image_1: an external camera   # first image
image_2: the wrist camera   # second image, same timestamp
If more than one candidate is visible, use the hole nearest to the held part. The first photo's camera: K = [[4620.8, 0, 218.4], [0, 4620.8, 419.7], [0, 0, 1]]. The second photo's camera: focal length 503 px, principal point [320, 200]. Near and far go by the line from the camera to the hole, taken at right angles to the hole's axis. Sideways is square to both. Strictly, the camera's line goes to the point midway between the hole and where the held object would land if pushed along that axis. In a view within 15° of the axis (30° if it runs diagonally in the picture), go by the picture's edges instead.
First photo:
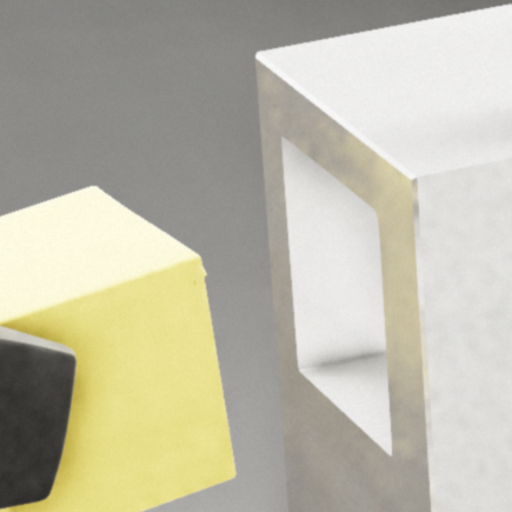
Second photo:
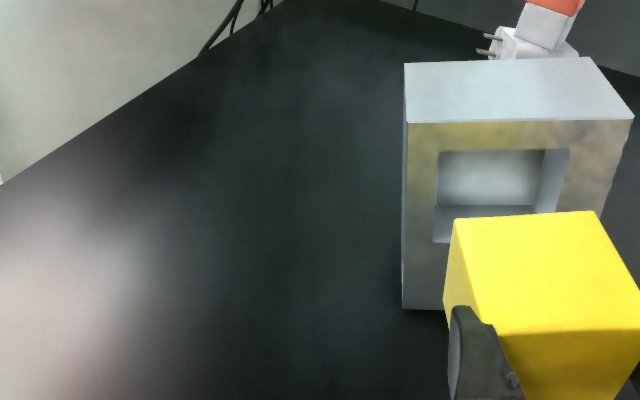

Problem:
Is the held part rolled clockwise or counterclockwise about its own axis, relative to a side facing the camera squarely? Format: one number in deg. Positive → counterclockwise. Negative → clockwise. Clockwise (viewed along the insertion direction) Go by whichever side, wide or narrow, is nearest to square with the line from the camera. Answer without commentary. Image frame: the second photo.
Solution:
-22.1
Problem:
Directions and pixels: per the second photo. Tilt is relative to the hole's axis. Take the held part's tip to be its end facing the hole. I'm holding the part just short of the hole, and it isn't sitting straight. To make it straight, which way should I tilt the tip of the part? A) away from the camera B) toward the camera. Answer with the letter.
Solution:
A
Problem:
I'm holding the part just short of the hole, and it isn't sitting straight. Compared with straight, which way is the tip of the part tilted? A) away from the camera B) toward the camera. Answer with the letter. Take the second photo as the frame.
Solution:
B
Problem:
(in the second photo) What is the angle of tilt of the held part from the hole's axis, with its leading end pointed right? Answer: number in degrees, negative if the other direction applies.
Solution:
-4.4
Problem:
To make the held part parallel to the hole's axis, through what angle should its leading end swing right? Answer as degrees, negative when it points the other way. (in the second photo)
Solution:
4.4
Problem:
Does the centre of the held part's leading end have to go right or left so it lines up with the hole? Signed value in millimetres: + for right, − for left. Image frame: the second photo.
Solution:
-0.2
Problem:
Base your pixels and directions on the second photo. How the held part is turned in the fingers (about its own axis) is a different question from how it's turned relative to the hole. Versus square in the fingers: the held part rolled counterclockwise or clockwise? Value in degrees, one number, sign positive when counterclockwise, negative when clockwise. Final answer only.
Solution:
0.8
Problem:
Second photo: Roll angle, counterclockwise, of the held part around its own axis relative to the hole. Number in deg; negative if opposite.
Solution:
-0.8
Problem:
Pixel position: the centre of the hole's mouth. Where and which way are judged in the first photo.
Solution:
[336, 293]
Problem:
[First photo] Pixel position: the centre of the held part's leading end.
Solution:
[167, 328]
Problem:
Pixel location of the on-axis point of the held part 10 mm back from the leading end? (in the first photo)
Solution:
[104, 350]
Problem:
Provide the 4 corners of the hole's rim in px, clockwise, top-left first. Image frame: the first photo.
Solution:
[280, 133], [377, 212], [393, 458], [297, 369]
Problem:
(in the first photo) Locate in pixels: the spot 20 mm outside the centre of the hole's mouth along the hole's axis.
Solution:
[205, 321]
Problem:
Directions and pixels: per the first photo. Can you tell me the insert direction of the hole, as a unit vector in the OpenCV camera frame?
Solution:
[0.93, -0.20, 0.29]
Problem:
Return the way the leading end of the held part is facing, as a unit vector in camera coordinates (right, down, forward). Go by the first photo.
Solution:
[0.88, -0.31, 0.35]
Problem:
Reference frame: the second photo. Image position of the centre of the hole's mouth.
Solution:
[495, 199]
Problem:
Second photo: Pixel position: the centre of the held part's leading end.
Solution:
[511, 257]
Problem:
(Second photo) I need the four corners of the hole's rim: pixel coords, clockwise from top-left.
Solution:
[437, 149], [572, 148], [547, 244], [431, 242]
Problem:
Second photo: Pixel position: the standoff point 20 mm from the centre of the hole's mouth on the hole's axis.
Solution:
[506, 243]
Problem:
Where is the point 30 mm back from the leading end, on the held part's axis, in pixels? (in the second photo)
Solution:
[548, 358]
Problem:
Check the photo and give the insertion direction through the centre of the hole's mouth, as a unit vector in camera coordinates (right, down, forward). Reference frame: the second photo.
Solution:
[0.11, -0.62, 0.78]
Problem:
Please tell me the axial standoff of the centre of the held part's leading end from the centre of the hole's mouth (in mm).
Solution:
25.8 mm
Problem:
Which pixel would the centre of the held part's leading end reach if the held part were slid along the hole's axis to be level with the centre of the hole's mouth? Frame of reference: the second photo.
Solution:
[496, 199]
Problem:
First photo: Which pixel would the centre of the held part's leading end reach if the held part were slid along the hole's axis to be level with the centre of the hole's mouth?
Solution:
[336, 293]
